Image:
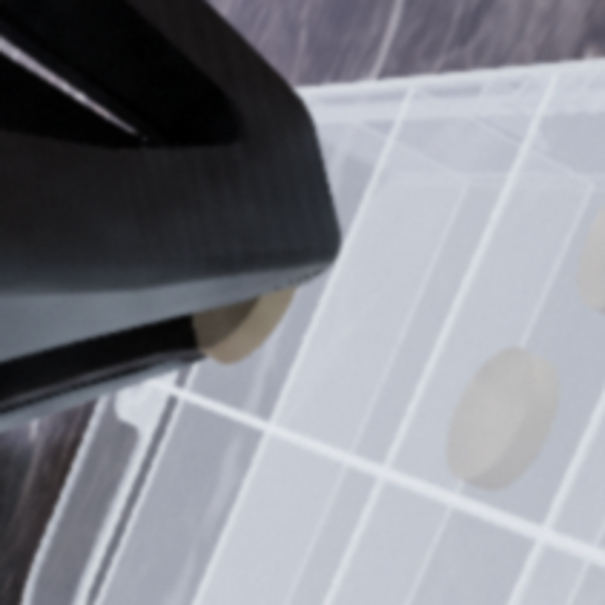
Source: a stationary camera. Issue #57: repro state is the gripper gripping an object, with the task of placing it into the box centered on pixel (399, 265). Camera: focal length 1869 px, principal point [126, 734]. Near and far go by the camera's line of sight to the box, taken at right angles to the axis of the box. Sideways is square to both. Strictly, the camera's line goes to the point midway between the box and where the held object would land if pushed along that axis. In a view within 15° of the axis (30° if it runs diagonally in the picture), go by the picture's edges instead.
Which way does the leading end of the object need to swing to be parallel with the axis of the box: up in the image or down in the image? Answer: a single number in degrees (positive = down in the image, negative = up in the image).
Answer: -7
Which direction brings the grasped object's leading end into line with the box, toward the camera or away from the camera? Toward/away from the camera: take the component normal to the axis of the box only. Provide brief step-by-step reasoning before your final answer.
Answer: Leading end at [268, 309], box at [399, 265]
Gap along the axis ≈ 3.5 mm
Pushed straight in, it lands at [302, 325]
Its miss has a component of 63.0 px away from the camera
Scale that way ≈ 4.51 px/mm
Offset = 63.0 / 4.51 = 14.0 mm
Answer: Toward
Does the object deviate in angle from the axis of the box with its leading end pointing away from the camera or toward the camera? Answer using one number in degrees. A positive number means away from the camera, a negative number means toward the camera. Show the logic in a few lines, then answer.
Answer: If it were straight, the object would be seen about 70° from end-on
It's seen about 63° from end-on
Its back end leans 70 - 63 = 7° toward the camera, so its leading end points away from the camera
Answer: +7
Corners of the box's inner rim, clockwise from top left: [413, 88], [551, 76], [383, 465], [272, 423]
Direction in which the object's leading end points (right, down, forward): [0.79, 0.37, 0.49]
